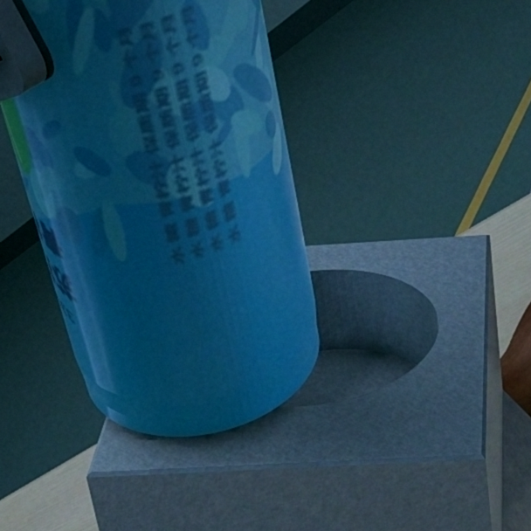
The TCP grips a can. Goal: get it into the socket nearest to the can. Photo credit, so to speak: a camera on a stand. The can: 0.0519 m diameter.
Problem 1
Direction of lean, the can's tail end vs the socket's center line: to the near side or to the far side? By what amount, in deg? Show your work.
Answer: If it were straight, the can would be seen about 58° from end-on
It's seen about 51° from end-on
Its tail end leans 58 - 51 = 7° to the near side, so its leading end points to the far side
Answer: near side, 7°
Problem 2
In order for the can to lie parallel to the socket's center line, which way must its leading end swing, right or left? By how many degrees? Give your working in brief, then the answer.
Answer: Leading end at x=202, y=357
50 mm back along its center line: x=156, y=164
If it were straight, that would be at x=163, y=148
The difference has a component of 8.2 px left
At about 5.04 px/mm, that's 8.2 / 5.04 = 1.6 mm
Its tail end leans asin(1.6 / 50) = 2° that way, so its leading end points right
Answer: left, 2°
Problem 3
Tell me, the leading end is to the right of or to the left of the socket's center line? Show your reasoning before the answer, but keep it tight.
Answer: Leading end at x=202, y=357, socket at x=312, y=334
Gap along the axis ≈ 5.0 mm
Pushed straight in, it lands at x=206, y=376
Its miss has a component of 112.3 px left
Scale that way ≈ 4.57 px/mm
Offset = 112.3 / 4.57 = 24.6 mm
Answer: left
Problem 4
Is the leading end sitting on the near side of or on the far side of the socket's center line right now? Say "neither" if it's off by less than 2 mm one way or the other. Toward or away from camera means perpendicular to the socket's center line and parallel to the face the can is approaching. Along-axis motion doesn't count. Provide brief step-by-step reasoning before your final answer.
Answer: Leading end at x=202, y=357, socket at x=312, y=334
Gap along the axis ≈ 5.0 mm
Pushed straight in, it lands at x=206, y=376
Its miss has a component of 23.8 px to the near side
Scale that way ≈ 2.43 px/mm
Offset = 23.8 / 2.43 = 9.8 mm
Answer: near side
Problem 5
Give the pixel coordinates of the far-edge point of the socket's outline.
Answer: x=299, y=272
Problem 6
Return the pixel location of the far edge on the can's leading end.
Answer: x=193, y=287
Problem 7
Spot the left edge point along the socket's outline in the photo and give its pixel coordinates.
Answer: x=187, y=355
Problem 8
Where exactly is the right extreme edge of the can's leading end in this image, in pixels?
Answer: x=318, y=334
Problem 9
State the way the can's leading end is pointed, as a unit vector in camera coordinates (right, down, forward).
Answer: [0.13, 0.77, 0.63]
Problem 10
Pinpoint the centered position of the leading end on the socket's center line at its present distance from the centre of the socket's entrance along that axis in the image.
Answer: x=310, y=315
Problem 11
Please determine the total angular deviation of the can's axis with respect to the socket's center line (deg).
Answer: 7°
